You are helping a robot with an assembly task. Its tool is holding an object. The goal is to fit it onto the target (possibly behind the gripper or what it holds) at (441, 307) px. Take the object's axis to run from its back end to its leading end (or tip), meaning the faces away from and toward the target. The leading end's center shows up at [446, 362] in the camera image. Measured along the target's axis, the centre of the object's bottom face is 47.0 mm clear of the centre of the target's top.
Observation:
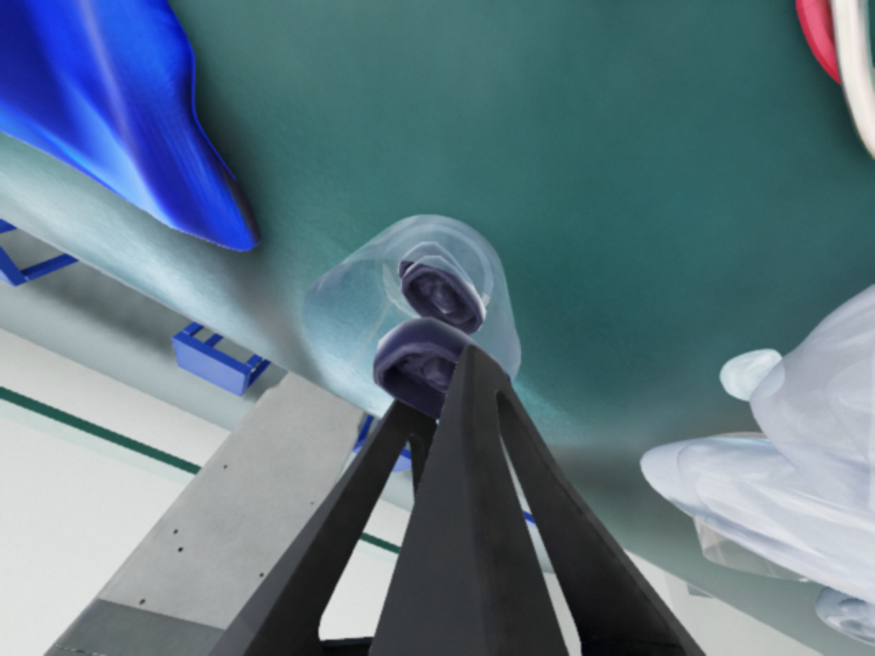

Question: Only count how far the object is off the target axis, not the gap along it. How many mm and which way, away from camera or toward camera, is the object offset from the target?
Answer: 16.3 mm toward the camera.
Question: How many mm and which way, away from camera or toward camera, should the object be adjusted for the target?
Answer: 16.3 mm away from the camera.
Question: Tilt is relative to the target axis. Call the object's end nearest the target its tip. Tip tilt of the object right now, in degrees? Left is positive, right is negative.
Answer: +12°
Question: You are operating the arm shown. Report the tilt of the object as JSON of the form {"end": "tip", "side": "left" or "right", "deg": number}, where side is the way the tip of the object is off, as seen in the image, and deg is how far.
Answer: {"end": "tip", "side": "left", "deg": 12}
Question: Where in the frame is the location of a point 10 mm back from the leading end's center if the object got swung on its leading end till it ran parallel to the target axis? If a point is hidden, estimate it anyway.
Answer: [439, 385]
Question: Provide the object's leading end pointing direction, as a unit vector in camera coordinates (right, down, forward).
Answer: [0.03, -0.69, 0.72]
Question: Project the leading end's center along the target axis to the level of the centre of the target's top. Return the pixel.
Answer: [466, 288]
